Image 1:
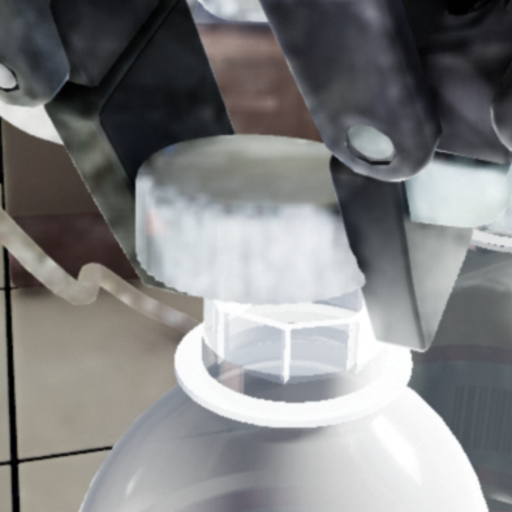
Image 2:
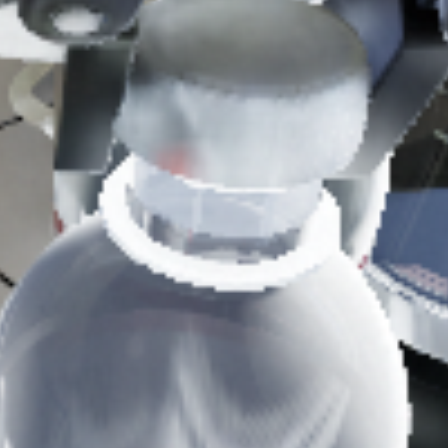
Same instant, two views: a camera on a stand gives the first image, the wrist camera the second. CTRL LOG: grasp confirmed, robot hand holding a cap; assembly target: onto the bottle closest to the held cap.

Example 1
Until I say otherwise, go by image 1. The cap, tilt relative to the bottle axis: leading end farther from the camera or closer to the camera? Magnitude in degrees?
1° closer

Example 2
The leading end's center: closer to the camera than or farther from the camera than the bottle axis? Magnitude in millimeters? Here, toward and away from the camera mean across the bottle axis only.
5.4 mm closer

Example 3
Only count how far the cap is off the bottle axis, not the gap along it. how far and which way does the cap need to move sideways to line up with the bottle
4.6 mm right

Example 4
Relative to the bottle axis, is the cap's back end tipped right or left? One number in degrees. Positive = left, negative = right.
-1
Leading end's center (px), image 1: (263, 253)
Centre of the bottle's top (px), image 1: (298, 285)
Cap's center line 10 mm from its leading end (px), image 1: (266, 178)
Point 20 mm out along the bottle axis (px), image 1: (304, 143)
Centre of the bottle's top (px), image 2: (230, 139)
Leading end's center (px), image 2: (232, 121)
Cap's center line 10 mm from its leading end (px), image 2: (243, 48)
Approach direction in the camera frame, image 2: [0.00, 0.79, 0.61]
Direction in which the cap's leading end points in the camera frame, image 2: [0.00, 0.81, 0.59]
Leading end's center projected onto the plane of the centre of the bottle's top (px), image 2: (224, 169)
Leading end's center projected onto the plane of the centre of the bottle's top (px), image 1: (262, 303)
